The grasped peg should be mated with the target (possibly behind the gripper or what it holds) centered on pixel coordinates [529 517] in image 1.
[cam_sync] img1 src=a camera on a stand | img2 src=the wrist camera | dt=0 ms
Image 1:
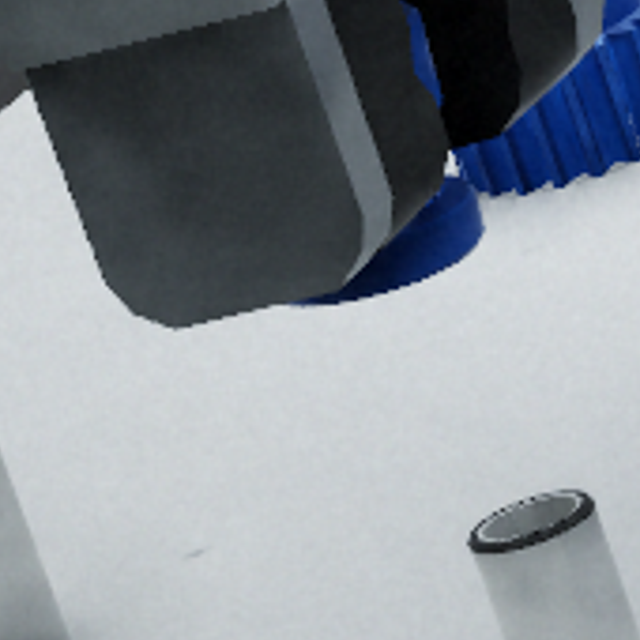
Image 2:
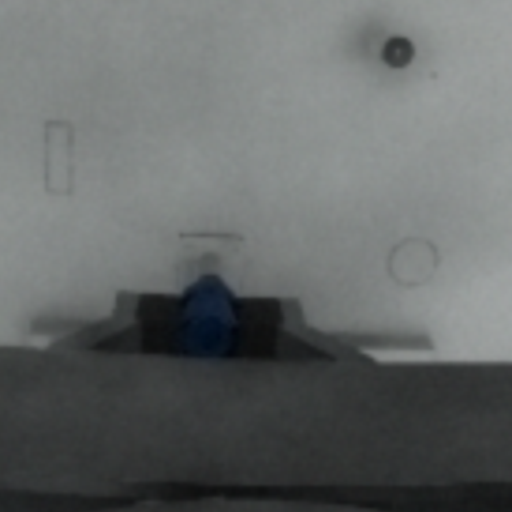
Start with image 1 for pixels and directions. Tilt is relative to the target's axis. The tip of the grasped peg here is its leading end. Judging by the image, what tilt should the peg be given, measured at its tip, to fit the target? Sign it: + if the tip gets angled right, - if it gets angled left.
4°
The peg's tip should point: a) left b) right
b
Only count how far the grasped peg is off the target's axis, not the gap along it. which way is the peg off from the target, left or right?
left
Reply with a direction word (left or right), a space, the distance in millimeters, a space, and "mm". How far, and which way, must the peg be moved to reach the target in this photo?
right 3.8 mm
